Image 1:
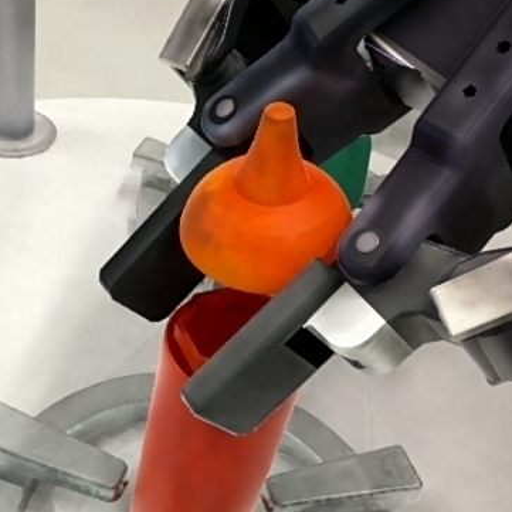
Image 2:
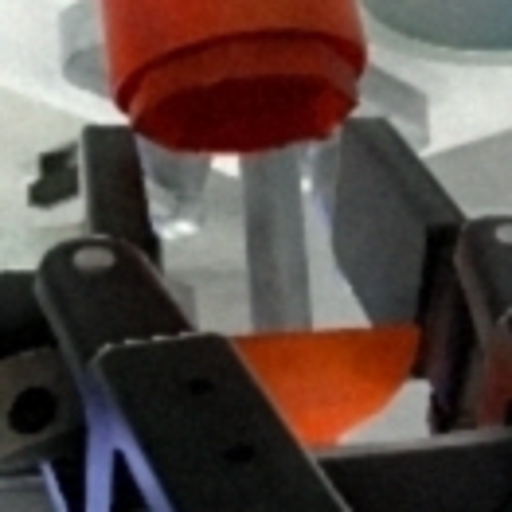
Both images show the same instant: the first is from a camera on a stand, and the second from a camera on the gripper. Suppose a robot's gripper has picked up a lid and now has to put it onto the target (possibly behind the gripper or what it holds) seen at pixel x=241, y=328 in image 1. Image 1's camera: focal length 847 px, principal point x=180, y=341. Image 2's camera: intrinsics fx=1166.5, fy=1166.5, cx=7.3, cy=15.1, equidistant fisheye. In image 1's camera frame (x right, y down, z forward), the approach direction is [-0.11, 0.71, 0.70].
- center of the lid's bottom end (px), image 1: x=267, y=232
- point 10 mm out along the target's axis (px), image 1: x=248, y=295
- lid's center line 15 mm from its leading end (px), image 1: x=271, y=172
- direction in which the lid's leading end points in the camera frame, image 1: [0.02, 0.66, 0.75]
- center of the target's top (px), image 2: x=244, y=117
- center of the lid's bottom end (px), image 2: x=274, y=335
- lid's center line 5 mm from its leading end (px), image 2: x=275, y=376
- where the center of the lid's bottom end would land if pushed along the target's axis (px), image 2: x=257, y=118
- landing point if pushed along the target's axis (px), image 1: x=244, y=333
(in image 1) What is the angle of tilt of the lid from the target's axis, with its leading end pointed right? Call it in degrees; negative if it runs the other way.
6.5
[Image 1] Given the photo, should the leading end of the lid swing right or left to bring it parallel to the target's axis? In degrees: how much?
6.5° left
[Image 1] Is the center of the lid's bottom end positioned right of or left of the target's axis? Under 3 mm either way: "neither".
neither
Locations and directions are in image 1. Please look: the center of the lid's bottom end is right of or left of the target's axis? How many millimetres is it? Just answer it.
1.0 mm right
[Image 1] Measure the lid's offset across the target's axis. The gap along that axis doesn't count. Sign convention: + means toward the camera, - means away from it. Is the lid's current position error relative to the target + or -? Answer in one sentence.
The error is +.
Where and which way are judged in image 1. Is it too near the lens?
Yes
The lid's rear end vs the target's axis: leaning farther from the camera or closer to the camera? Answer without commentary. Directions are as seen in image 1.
closer
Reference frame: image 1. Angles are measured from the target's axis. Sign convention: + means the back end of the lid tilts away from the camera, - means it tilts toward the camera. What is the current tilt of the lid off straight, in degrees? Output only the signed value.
-5.3
